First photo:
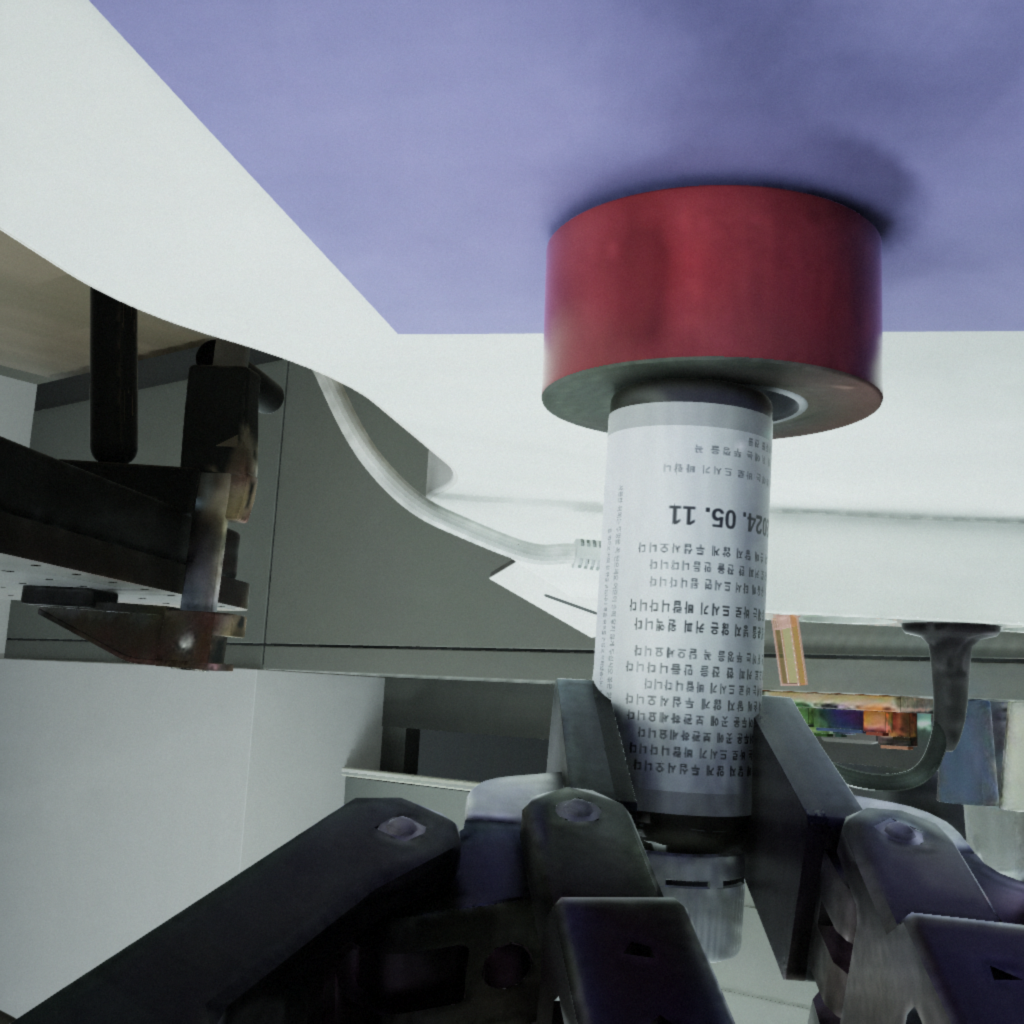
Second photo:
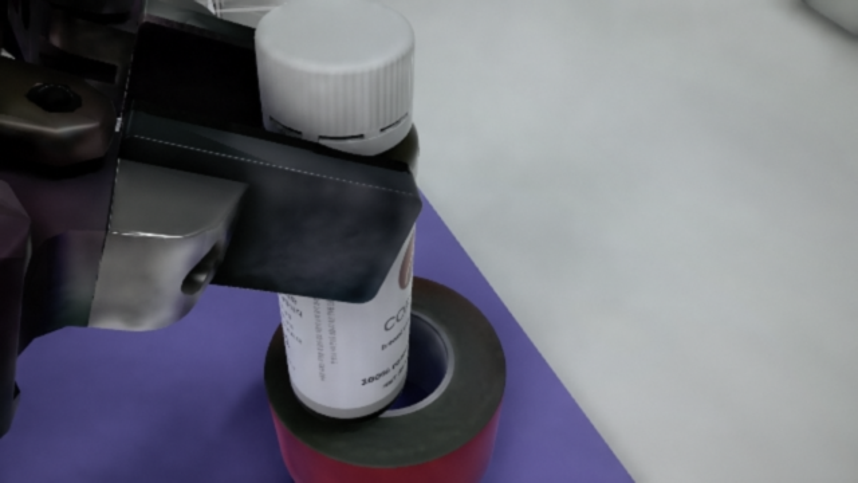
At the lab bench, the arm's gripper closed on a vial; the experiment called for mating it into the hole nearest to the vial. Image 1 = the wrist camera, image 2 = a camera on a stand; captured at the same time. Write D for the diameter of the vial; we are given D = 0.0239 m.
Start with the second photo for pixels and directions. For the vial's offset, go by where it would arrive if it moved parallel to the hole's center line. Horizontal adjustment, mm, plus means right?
7.8 mm
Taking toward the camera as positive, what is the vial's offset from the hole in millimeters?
5.5 mm
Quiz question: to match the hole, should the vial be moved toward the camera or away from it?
Away from it
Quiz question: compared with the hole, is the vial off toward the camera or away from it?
Toward it
